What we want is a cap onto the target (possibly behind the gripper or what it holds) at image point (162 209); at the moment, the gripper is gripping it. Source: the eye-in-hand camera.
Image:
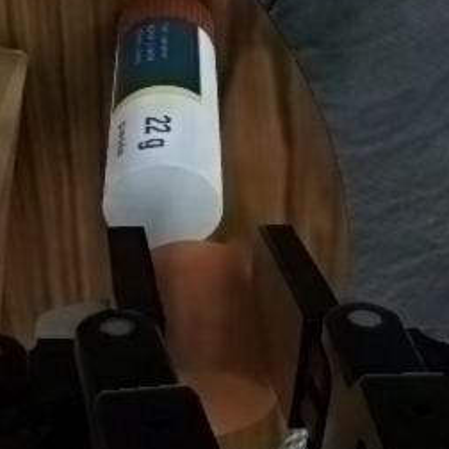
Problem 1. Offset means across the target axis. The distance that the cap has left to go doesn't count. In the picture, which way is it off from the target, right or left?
right

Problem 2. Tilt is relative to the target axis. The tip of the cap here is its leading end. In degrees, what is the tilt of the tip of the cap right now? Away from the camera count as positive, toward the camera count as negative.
-3°

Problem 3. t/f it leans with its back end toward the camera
false

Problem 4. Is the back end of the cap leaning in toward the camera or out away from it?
away

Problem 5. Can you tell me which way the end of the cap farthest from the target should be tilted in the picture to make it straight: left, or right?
Left

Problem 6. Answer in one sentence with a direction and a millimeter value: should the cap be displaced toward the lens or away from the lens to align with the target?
It should be displaced 1.1 mm away from the lens.
